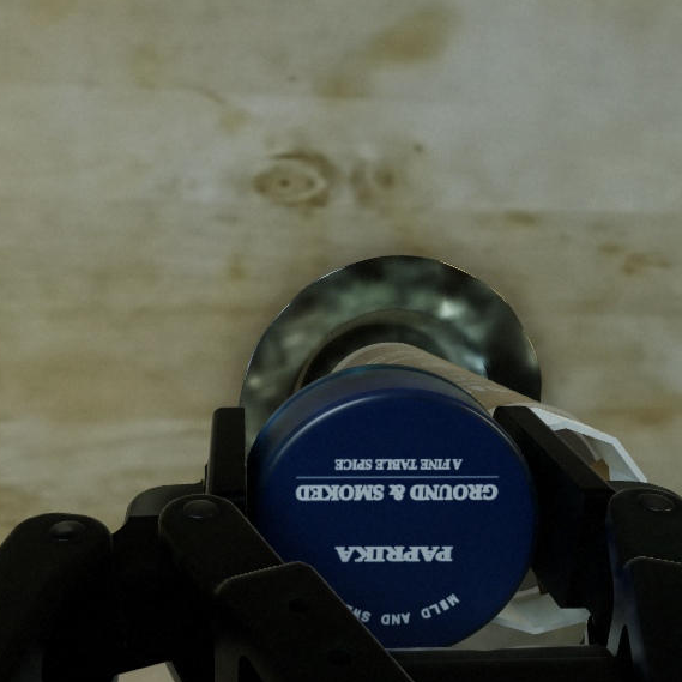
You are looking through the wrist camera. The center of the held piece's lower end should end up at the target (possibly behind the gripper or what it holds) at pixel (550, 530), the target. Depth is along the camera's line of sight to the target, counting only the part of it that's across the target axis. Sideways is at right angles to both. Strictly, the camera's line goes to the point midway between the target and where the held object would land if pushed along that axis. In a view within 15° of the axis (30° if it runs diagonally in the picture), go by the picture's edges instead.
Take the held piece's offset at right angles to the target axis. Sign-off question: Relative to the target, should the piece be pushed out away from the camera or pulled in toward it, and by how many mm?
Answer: Out away from the camera, 37.5 mm
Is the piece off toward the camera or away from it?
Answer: toward
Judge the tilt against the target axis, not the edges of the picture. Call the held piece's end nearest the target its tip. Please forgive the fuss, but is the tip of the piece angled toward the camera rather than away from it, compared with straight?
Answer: No
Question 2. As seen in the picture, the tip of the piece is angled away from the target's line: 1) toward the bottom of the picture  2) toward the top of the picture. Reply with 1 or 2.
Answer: 2
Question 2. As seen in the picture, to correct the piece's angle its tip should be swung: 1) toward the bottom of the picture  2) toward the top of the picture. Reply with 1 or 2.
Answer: 1
